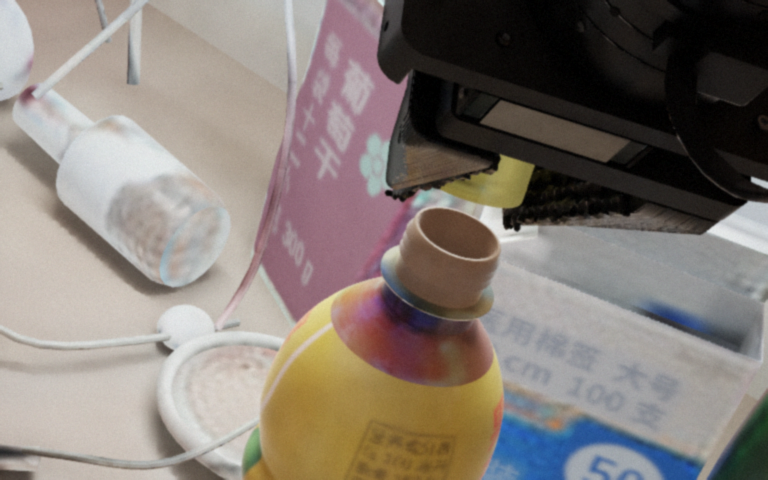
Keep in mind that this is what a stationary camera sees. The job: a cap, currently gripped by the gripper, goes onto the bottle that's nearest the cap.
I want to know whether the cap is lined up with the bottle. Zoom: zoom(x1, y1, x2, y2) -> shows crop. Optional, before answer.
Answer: zoom(200, 90, 510, 400)
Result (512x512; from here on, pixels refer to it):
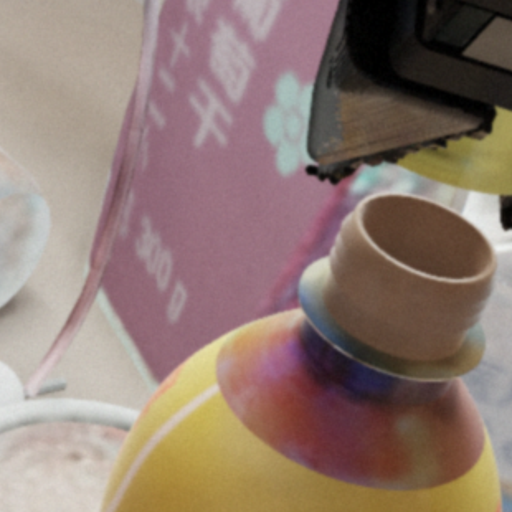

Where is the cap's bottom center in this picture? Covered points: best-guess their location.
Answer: [437, 152]

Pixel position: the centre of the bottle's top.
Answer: [426, 237]

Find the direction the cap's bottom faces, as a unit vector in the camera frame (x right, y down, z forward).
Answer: [-0.32, 0.89, 0.32]

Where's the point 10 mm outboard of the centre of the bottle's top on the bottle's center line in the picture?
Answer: [447, 188]

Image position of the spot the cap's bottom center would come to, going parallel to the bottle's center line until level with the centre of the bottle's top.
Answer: [384, 277]

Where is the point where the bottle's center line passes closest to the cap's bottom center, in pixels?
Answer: [479, 115]

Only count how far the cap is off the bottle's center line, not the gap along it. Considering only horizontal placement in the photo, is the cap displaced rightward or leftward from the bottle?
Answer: It's displaced leftward.

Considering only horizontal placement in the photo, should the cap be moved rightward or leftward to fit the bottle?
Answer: It should be moved rightward.

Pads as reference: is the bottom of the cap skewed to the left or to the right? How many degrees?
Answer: Hard to tell from this view: somewhere between 12° left and 76° right. A closer look or another angle would help.

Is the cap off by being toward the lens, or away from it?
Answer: Toward the lens, 16.8 mm.

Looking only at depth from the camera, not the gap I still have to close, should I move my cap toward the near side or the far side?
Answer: Toward the far side.

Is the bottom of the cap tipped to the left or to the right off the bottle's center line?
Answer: Right

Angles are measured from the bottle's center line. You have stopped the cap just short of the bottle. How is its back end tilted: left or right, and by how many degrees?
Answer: Left, 3°

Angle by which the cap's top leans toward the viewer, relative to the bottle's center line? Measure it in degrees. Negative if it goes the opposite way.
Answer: -12

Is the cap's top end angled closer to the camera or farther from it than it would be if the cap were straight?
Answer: It's angled farther from the camera.
